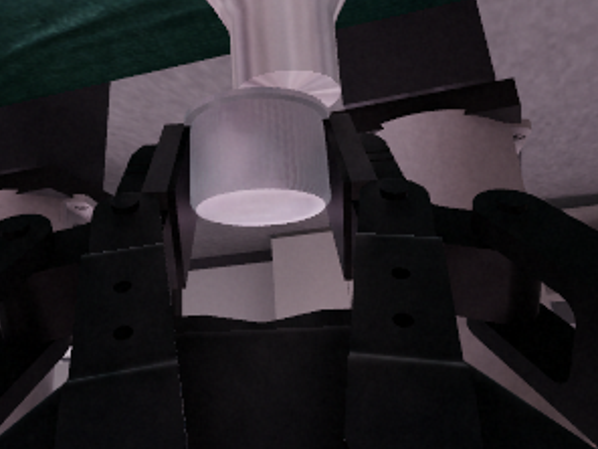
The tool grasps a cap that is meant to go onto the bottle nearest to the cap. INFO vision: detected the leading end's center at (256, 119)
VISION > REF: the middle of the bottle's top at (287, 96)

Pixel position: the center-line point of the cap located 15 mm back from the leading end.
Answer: (259, 178)

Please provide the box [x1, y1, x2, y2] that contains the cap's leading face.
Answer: [184, 86, 328, 145]

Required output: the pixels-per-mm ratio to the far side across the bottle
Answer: 1.8

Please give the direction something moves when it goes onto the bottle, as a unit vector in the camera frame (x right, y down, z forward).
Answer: [-0.03, -0.88, 0.47]

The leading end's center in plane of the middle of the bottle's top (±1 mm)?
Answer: No

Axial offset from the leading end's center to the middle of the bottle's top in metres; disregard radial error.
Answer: 0.0055 m

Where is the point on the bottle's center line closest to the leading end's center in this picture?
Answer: (288, 117)

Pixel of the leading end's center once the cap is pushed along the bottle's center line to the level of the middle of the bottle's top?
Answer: (255, 98)

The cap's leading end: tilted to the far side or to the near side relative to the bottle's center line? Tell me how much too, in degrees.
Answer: 0°

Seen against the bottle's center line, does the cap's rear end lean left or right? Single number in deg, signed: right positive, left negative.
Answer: 0
